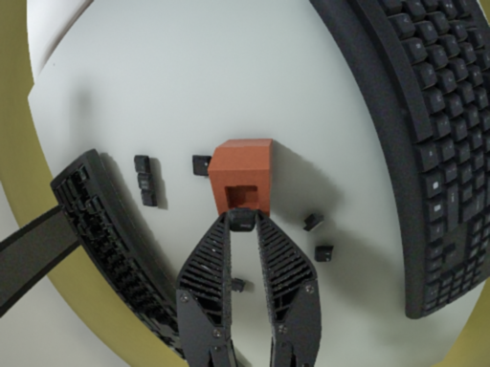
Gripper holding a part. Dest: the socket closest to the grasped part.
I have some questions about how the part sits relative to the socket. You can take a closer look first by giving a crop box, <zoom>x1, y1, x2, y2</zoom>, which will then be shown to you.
<zoom>190, 170, 290, 270</zoom>
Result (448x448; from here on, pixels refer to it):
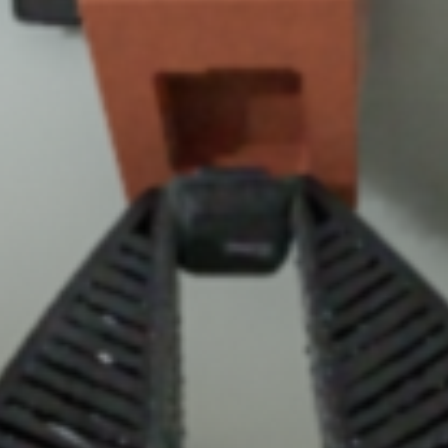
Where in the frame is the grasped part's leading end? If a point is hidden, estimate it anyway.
(231, 191)
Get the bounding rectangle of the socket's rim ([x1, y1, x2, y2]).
[150, 69, 307, 174]
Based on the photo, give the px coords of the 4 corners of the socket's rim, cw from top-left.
(150, 70), (301, 69), (307, 174), (171, 173)
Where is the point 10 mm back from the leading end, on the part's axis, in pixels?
(234, 244)
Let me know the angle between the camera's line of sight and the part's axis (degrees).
48°
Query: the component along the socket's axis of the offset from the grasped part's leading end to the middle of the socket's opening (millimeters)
3.1 mm
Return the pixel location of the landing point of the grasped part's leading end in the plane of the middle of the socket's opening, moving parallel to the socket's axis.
(233, 175)
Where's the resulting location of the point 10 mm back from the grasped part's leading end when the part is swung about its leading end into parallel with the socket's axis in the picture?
(223, 244)
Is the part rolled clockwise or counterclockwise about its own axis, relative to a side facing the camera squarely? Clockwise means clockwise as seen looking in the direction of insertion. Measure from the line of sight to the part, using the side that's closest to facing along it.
Clockwise
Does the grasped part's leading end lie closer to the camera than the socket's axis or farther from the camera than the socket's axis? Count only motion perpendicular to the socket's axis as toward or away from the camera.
Farther
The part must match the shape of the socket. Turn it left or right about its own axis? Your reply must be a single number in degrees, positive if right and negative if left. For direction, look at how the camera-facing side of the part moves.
-10
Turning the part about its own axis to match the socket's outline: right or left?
Left
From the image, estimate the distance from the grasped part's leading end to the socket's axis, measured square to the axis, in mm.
10.3 mm
